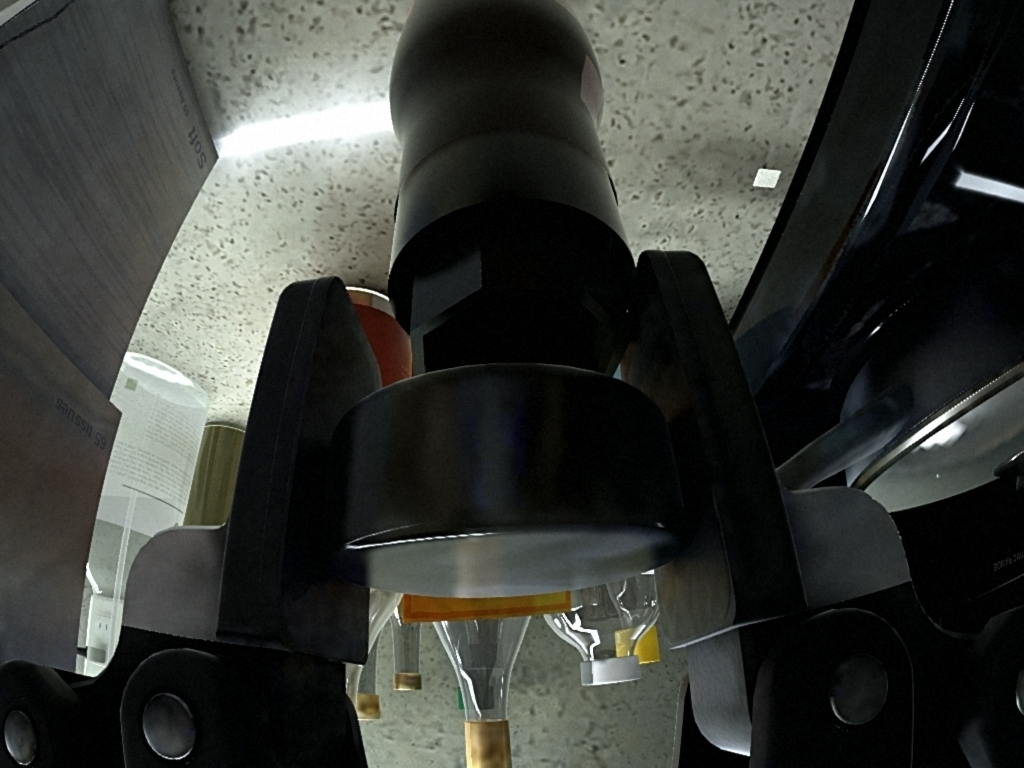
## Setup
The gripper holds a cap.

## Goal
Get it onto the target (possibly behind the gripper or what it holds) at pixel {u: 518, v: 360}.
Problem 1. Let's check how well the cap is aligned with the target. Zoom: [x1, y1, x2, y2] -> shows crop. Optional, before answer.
[180, 230, 690, 740]
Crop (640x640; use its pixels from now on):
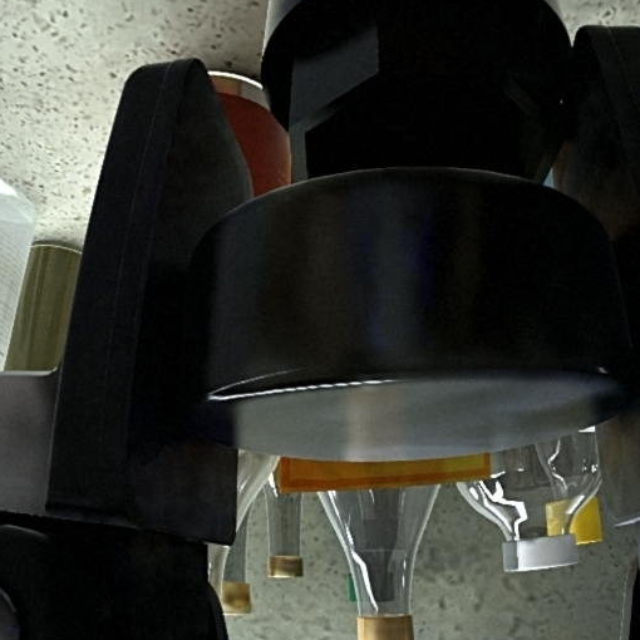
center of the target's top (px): (424, 164)
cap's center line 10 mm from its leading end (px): (408, 400)
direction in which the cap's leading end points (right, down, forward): [-0.06, -0.86, 0.51]
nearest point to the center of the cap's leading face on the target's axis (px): (435, 296)
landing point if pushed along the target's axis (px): (394, 135)
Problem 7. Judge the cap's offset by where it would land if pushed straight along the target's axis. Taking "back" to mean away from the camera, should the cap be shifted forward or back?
back
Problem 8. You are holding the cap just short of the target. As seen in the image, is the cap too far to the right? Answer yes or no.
No
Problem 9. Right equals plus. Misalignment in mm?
-2.6 mm
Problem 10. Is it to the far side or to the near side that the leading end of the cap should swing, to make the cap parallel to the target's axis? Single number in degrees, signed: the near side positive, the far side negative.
-1
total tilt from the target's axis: 1°
